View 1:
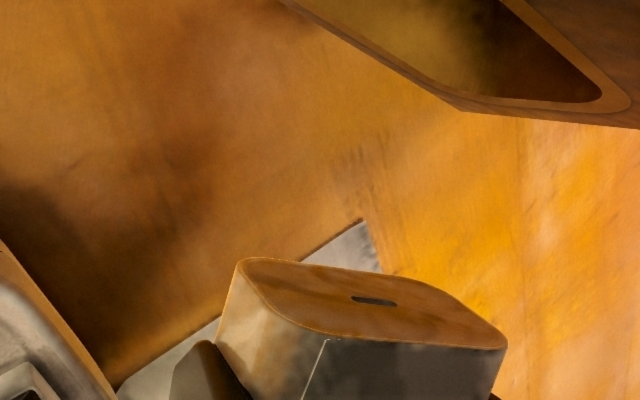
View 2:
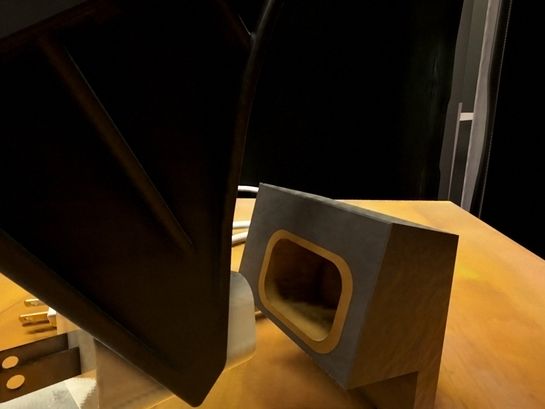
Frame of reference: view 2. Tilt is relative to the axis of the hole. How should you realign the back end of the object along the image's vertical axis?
Tilt it up
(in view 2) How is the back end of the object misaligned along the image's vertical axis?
Tilted down
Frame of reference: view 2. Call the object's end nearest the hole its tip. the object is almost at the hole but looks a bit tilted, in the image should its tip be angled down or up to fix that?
its tip should be angled down.
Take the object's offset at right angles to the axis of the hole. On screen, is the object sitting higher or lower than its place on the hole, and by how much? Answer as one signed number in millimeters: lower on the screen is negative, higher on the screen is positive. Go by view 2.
-7 mm
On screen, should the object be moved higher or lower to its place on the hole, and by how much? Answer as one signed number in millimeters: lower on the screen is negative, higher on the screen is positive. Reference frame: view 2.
+7 mm
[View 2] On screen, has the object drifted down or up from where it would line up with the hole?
Down
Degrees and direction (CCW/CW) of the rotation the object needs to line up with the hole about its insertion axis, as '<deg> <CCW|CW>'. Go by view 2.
14 CW
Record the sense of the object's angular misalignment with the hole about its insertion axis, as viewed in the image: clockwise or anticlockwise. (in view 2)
anticlockwise
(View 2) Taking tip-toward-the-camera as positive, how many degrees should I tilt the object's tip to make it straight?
5 degrees
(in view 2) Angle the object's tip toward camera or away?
toward
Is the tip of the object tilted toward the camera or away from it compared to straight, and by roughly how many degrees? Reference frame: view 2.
Away from the camera, 5°
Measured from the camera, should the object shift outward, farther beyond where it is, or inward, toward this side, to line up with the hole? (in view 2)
Outward
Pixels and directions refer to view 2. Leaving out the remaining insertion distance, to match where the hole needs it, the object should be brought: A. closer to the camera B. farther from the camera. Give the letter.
B
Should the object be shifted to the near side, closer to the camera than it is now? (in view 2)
No
